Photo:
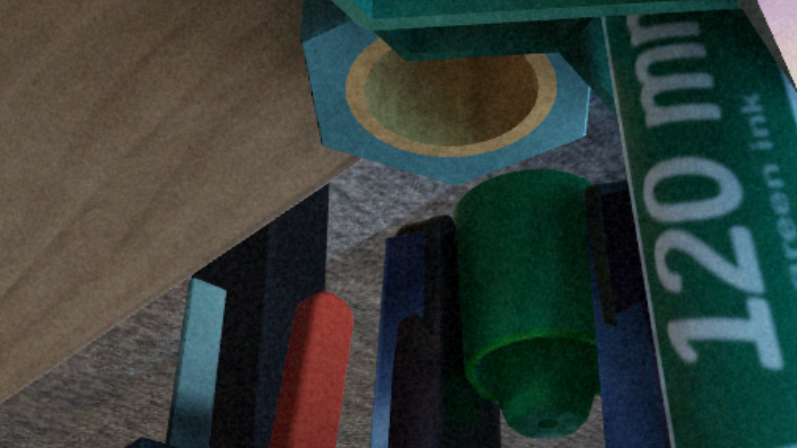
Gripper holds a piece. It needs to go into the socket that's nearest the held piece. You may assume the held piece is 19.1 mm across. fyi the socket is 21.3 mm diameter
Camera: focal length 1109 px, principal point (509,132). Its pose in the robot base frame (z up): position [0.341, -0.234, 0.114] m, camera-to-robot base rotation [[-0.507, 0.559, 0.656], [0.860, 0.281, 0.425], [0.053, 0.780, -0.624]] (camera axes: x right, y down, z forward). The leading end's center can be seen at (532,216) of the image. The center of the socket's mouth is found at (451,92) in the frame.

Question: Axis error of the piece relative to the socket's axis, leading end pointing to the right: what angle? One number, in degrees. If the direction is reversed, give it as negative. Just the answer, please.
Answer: 0
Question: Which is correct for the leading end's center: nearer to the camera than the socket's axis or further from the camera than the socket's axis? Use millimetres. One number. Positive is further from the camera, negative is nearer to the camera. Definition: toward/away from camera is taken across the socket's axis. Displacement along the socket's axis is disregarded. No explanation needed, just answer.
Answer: +8
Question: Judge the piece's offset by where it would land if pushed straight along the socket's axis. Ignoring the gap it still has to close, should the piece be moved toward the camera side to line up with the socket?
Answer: Yes
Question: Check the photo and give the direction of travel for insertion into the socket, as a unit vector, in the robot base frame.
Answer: [0.00, 0.00, -1.00]
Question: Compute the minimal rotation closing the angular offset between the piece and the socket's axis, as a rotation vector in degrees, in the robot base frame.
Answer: [-1, 1, 0]
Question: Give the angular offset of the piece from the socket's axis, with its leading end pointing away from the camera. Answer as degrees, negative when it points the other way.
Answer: +1
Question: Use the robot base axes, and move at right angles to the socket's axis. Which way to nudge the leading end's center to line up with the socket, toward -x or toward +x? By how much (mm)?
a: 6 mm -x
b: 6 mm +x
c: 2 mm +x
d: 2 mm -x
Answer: d
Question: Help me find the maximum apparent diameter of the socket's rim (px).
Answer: 174 px
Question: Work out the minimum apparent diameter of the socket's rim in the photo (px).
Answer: 113 px
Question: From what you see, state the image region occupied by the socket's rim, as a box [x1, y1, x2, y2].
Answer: [365, 32, 538, 145]
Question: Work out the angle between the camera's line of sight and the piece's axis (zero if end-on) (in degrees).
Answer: 55°
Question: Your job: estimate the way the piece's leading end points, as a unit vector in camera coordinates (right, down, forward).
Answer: [-0.05, -0.77, 0.64]
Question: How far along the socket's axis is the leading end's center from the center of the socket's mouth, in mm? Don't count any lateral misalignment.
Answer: 14 mm
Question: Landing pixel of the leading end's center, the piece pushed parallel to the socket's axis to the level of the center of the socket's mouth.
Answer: (525,129)
